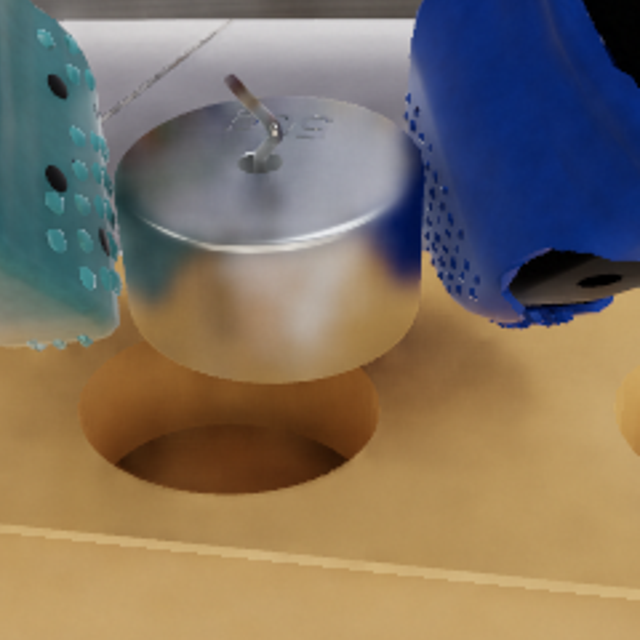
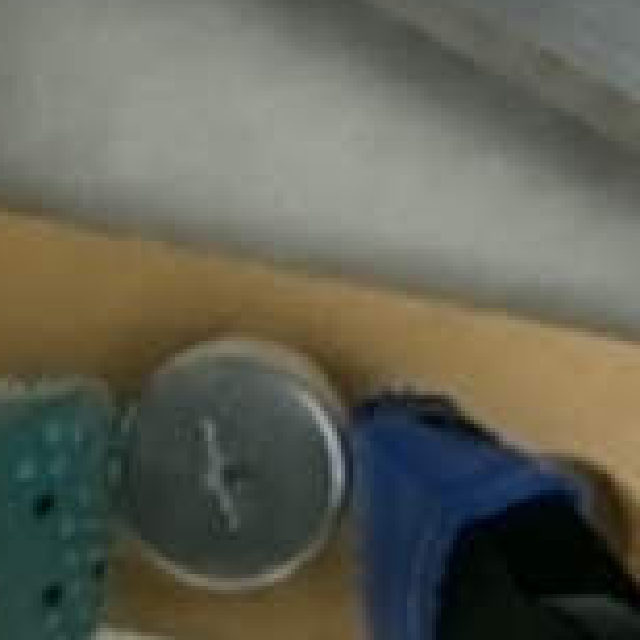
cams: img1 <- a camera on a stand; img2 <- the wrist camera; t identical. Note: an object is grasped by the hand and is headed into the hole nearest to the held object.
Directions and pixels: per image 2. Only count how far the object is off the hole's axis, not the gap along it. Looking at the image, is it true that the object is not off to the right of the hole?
No

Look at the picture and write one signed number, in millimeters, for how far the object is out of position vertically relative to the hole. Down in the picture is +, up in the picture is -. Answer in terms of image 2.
-6.2 mm

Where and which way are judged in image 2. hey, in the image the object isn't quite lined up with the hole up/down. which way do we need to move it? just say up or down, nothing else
down

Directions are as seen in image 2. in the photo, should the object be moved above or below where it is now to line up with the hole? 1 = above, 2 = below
2

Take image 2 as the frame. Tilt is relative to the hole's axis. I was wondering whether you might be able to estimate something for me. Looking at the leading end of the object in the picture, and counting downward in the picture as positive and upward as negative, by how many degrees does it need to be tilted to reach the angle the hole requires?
+6°

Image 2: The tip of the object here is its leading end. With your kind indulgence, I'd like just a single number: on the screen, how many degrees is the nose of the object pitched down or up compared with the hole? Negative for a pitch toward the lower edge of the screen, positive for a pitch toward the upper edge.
+6°

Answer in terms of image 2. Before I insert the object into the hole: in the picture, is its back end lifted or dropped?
Dropped
